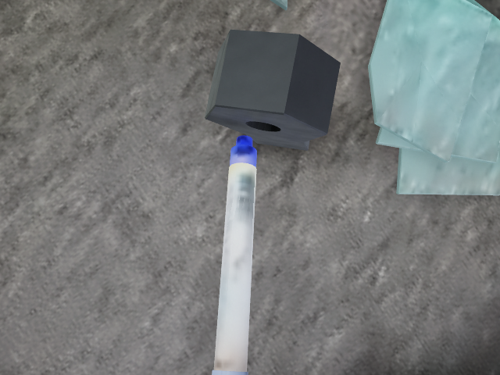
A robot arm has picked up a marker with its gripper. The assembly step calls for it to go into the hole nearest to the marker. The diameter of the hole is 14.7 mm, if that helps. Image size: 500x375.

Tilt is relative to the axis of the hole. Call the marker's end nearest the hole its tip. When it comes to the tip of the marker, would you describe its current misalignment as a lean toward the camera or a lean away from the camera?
Away

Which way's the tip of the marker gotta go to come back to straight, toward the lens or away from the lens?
Toward

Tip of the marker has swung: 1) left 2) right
1

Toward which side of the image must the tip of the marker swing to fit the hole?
Right

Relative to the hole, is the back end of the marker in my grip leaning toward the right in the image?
Yes

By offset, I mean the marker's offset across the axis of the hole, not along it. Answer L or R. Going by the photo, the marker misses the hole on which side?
L

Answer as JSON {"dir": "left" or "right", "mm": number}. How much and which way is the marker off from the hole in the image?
{"dir": "left", "mm": 6}

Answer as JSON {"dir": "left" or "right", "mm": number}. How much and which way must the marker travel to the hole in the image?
{"dir": "right", "mm": 6}
